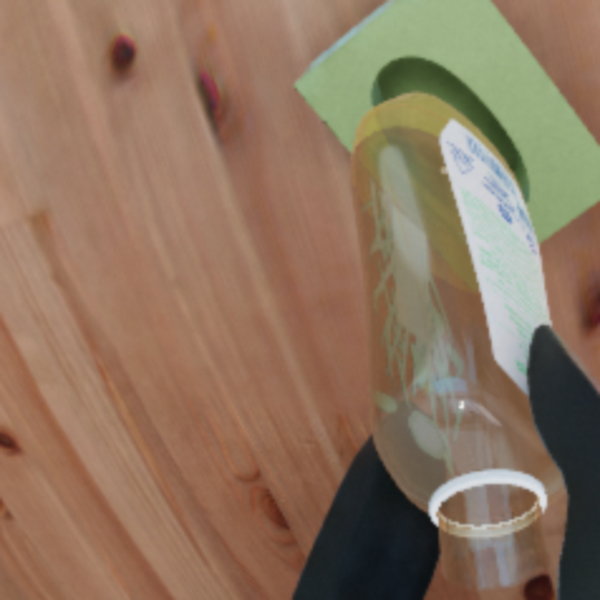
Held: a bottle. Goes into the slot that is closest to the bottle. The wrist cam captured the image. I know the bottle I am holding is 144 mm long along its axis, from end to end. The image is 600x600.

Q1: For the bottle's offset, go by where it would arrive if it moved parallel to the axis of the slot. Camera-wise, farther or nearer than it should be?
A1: Nearer
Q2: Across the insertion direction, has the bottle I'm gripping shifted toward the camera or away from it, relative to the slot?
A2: It has shifted toward the camera.
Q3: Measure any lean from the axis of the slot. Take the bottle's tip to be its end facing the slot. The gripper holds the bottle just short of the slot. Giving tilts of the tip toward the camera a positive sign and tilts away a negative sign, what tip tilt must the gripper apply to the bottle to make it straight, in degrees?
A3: -16°
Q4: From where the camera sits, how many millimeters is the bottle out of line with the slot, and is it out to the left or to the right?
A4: 3.8 mm, to the left
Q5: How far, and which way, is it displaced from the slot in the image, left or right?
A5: 3.8 mm left
